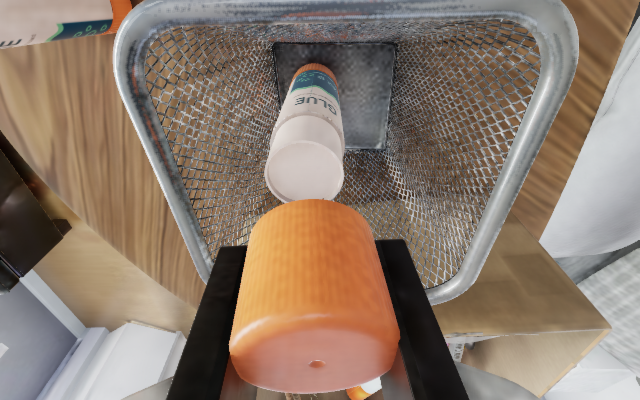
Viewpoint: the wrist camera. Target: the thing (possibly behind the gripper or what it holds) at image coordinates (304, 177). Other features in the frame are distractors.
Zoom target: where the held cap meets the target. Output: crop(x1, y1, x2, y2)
crop(110, 10, 500, 400)
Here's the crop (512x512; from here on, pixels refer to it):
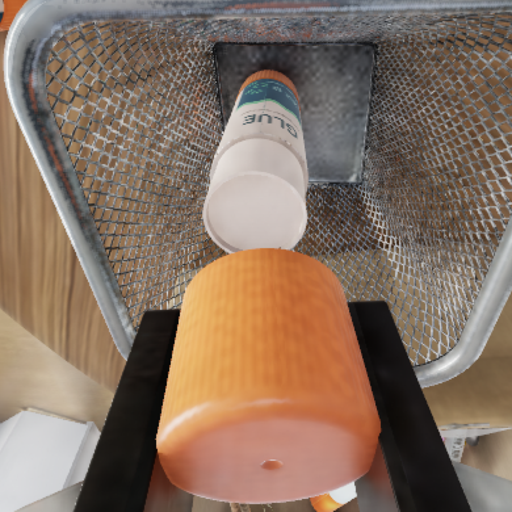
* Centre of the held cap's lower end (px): [264, 310]
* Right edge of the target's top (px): [306, 224]
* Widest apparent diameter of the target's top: 104 px
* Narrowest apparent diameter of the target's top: 88 px
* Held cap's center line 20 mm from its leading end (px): [269, 428]
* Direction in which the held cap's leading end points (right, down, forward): [-0.06, -0.61, 0.79]
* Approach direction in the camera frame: [0.01, -0.60, 0.80]
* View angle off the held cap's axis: 48°
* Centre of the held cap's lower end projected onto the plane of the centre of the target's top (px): [269, 226]
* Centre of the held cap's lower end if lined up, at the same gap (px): [245, 302]

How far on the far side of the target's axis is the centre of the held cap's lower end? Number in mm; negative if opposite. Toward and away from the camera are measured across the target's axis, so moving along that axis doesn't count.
2

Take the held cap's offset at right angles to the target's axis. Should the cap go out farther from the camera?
No

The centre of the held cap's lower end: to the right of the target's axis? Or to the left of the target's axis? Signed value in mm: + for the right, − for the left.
3

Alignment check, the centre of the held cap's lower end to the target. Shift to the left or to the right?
Left

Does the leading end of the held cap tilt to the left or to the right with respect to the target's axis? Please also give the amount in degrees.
Left, 4°

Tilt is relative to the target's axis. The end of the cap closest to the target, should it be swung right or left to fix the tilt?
It should be swung right.
